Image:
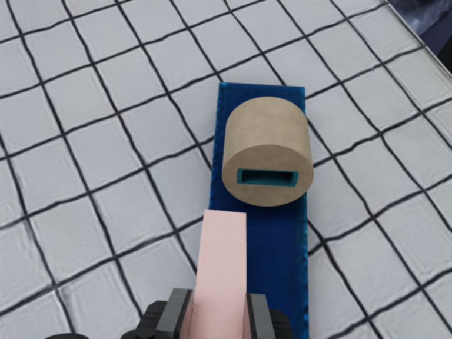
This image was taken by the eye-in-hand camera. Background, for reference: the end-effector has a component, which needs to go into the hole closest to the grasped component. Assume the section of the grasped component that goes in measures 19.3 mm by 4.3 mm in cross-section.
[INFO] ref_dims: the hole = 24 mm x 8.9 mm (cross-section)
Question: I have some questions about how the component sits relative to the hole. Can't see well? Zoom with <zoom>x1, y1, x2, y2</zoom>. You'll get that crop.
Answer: <zoom>80, 109, 310, 339</zoom>
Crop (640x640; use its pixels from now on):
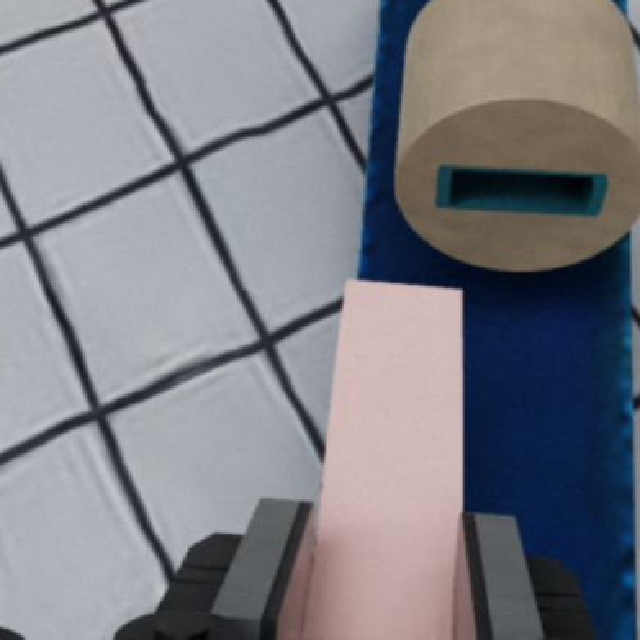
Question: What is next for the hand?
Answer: Tilt the component's rear end 4° away from the camera, pivoting on its leading end. Move the component 19 mm right and 5 mm toward the camera. Then guide it straight in.
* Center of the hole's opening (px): (521, 191)
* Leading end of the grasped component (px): (404, 290)
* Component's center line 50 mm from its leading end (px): (383, 571)
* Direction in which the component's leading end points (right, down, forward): [0.05, -0.66, 0.75]
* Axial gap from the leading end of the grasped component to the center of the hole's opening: 18 mm
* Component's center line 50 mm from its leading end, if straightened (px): (383, 583)
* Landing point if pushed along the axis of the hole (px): (410, 208)
